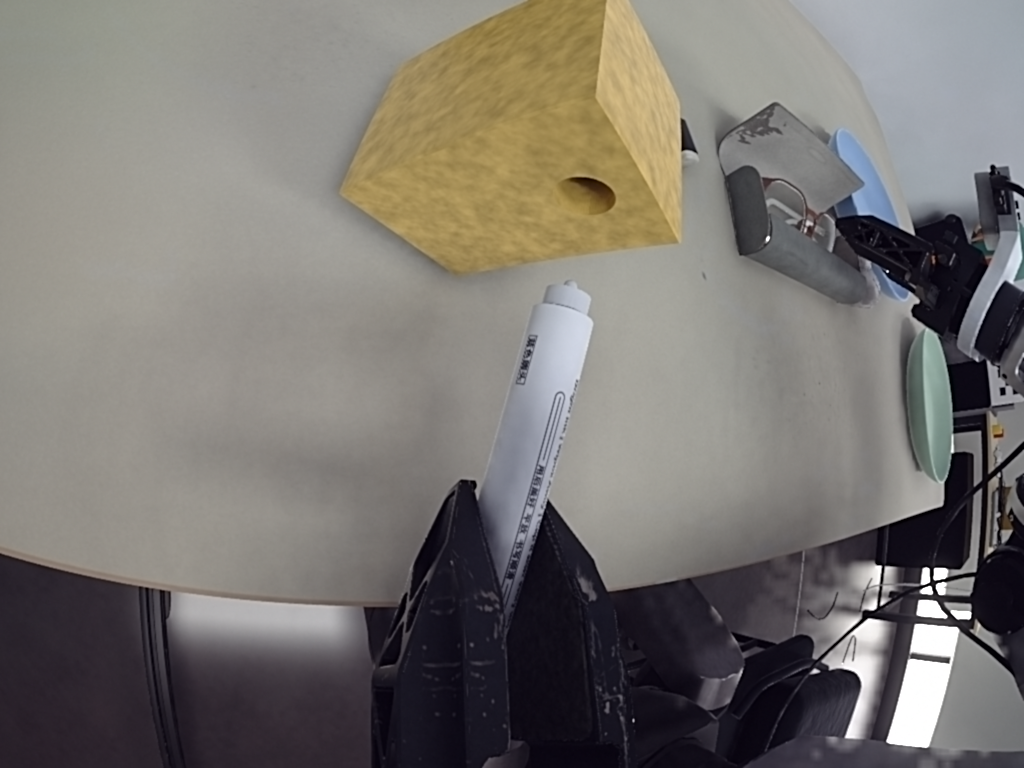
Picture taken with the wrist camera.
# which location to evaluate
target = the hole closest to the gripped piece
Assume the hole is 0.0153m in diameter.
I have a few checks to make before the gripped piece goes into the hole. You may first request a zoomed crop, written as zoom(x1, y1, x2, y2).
zoom(310, 50, 770, 510)
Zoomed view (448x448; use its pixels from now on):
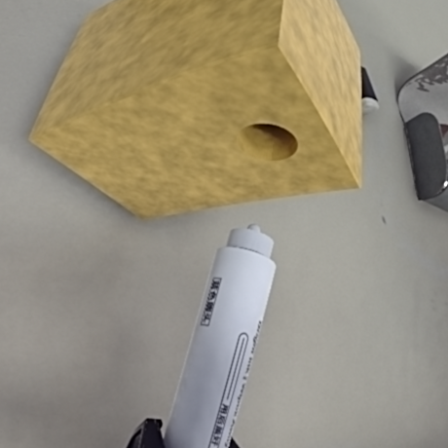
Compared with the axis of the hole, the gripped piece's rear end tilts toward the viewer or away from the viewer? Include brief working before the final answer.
Leading end at (255, 224)
30 mm back along its center line: (219, 357)
If it were straight, that would be at (233, 358)
The difference has a component of 3.3 px away from the viewer
At about 0.91 px/mm, that's 3.3 / 0.91 = 3.6 mm
Its rear end leans asin(3.6 / 30) = 7° that way, so its leading end points toward the viewer
=> Away
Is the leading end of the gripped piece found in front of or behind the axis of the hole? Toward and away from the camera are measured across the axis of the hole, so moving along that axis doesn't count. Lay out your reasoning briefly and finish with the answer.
Leading end at (255, 224), hole at (267, 142)
Gap along the axis ≈ 25.1 mm
Pushed straight in, it lands at (267, 135)
Its miss has a component of 7.7 px toward the viewer
Scale that way ≈ 2.44 px/mm
Offset = 7.7 / 2.44 = 3.2 mm
=> In front
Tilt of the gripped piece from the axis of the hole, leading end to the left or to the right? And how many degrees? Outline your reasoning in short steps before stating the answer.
Leading end at (255, 224)
30 mm back along its center line: (219, 357)
If it were straight, that would be at (233, 358)
The difference has a component of 14.7 px to the left
At about 4.93 px/mm, that's 14.7 / 4.93 = 3.0 mm
Its rear end leans asin(3.0 / 30) = 6° that way, so its leading end points to the right
=> Right, 6°
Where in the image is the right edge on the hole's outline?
(297, 147)
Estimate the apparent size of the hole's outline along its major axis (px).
62 px
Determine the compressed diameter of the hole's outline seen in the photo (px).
37 px
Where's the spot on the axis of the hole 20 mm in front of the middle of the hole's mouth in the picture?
(257, 210)
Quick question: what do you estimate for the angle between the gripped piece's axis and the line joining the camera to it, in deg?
70°
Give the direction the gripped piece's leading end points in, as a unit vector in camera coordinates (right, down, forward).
[0.27, -0.96, 0.11]
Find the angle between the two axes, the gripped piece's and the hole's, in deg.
9°
